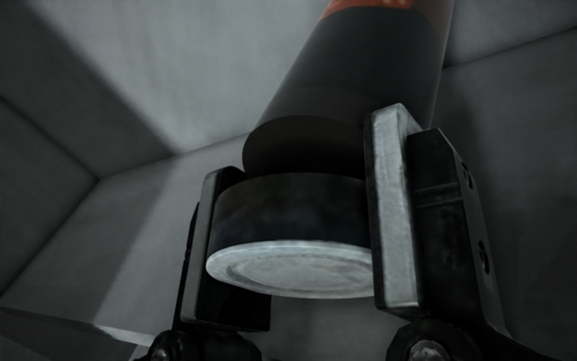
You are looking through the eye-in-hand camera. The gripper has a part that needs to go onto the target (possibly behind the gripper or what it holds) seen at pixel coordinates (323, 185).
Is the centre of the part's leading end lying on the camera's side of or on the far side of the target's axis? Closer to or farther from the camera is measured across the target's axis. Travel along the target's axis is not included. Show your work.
Leading end at (309, 217), target at (323, 185)
Gap along the axis ≈ 8.7 mm
Pushed straight on, it lands at (321, 187)
Its miss has a component of 2.7 px away from the camera
Scale that way ≈ 2.67 px/mm
Offset = 2.7 / 2.67 = 1.0 mm
Answer: Far side
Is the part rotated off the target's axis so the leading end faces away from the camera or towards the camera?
Towards
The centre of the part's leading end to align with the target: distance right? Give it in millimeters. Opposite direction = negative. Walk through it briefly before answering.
Leading end at (309, 217), target at (323, 185)
Gap along the axis ≈ 8.7 mm
Pushed straight on, it lands at (321, 187)
Its miss has a component of 1.2 px left
Scale that way ≈ 4.44 px/mm
Offset = 1.2 / 4.44 = 0.3 mm
Answer: 0.3
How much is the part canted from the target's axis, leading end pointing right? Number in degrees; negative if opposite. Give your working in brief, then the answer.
Leading end at (309, 217)
10 mm back along its center line: (308, 263)
If it were straight, that would be at (294, 257)
The difference has a component of 15.4 px right
At about 5.01 px/mm, that's 15.4 / 5.01 = 3.1 mm
Its back end leans asin(3.1 / 10) = 18° that way, so its leading end points left
Answer: -18
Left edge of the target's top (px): (241, 153)
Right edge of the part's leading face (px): (401, 226)
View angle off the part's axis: 68°
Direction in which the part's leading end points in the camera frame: [0.06, -0.89, 0.46]
